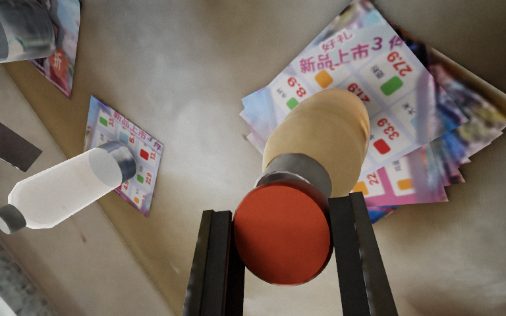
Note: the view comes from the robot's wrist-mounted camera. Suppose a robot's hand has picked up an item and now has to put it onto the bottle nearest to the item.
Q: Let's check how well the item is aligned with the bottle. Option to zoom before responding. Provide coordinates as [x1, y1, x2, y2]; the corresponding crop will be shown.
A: [220, 150, 370, 300]
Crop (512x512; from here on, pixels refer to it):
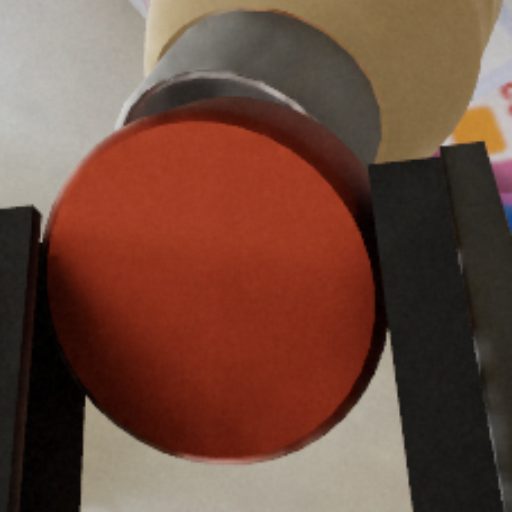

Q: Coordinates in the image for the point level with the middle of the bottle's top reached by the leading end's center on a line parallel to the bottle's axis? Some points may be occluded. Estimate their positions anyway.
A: [260, 200]

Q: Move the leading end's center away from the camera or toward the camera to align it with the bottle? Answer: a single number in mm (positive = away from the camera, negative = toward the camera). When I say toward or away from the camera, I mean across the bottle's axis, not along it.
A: -0.7

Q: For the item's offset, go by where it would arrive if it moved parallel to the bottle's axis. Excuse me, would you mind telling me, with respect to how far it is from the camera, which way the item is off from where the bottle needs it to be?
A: Too far from the camera

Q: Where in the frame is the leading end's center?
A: [235, 249]

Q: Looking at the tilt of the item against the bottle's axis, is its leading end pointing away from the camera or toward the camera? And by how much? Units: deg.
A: away, 26°

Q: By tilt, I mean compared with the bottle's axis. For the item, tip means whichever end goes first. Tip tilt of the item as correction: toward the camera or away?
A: As correction, the tip should be tilted 26° toward the camera.

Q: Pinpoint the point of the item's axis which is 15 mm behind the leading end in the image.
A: [211, 277]

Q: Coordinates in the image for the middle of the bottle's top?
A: [228, 177]

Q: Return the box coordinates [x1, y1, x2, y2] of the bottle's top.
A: [111, 64, 356, 280]

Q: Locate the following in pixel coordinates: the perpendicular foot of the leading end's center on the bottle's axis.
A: [201, 225]

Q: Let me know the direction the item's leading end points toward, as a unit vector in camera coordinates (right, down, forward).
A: [0.31, 0.00, 0.95]
